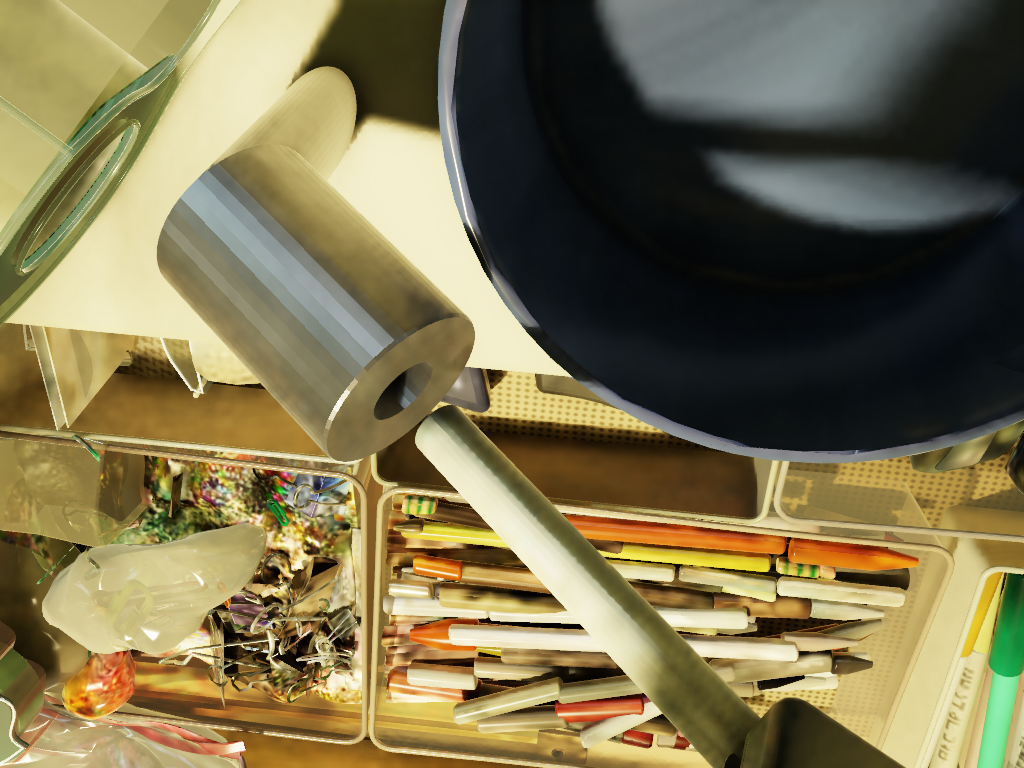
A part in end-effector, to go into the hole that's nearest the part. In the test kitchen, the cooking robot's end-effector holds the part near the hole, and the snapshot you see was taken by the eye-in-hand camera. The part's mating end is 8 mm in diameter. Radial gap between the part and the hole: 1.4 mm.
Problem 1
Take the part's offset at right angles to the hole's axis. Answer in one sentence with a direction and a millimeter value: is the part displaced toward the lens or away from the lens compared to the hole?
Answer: It is displaced 3 mm away from the lens.
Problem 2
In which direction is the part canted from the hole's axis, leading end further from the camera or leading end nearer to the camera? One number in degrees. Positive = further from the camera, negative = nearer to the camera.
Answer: 9
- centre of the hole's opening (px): x=403, y=391
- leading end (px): x=436, y=425
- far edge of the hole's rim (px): x=413, y=401
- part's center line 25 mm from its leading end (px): x=552, y=547
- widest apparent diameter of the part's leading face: 57 px
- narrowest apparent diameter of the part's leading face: 27 px
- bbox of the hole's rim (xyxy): [373, 362, 432, 419]
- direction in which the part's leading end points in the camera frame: [-0.63, -0.62, 0.46]
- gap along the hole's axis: 6 mm
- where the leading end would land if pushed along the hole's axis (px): x=409, y=397
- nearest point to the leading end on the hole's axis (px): x=430, y=419
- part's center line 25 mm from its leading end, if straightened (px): x=559, y=552
